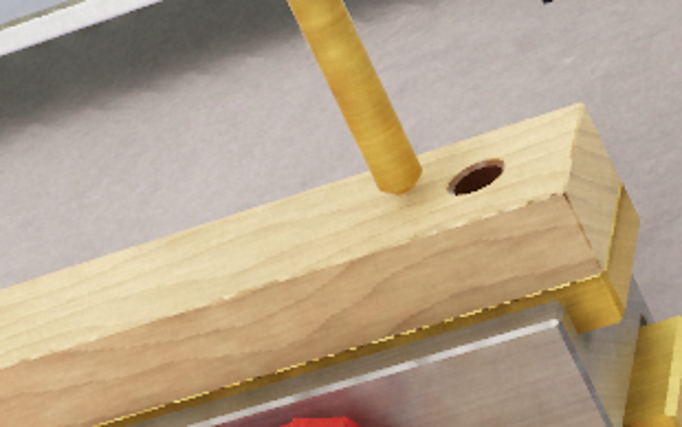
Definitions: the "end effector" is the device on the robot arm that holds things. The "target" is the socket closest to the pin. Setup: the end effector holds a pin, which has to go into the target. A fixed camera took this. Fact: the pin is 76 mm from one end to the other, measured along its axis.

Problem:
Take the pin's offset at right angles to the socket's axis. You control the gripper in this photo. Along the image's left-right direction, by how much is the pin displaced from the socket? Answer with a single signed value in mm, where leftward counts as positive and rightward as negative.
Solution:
+8.4 mm
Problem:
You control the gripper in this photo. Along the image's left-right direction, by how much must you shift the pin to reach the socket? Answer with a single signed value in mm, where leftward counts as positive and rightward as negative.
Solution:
-8.4 mm
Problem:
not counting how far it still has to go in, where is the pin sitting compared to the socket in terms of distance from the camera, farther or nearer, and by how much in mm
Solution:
farther, 2.6 mm
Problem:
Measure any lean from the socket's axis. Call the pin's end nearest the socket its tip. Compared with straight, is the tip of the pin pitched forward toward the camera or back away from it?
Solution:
The tip is pitched back away from the camera.
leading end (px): (404, 187)
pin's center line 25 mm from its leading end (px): (323, 19)
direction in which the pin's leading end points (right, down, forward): [0.41, 0.80, 0.45]
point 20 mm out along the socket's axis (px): (408, 39)
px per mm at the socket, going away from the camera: 3.5
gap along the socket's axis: 1.7 mm
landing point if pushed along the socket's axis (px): (410, 198)
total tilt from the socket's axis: 3°
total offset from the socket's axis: 8.8 mm
